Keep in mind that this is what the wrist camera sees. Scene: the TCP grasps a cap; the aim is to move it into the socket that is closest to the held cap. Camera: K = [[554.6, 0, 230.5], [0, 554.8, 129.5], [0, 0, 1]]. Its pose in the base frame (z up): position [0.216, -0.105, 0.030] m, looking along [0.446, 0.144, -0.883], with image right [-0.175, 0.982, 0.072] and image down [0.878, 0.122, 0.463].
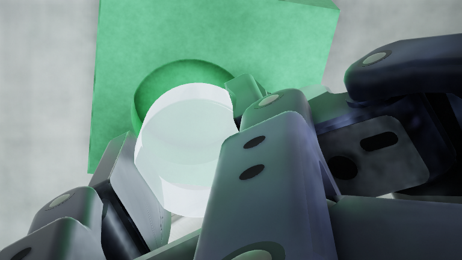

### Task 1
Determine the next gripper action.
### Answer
Tilt the cap's tail end 11° away from the camera, pivoting on its leading end. Shift the cap 1.9 mm left. Then push it straight in.

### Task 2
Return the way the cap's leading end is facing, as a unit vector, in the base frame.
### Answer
[0.19, 0.05, -0.98]

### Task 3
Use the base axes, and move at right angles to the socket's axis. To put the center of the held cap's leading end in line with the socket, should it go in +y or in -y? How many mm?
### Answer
-y, 1.9 mm

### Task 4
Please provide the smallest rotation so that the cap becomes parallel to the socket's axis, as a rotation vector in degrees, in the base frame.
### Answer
[-3, 11, 0]
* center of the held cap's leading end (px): [198, 138]
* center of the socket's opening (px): [190, 114]
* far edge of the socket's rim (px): [191, 165]
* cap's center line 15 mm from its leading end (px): [198, 156]
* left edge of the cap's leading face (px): [141, 139]
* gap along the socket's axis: 14.6 mm
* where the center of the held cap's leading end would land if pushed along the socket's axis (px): [197, 113]
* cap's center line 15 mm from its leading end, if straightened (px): [199, 167]
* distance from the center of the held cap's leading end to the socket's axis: 2.0 mm
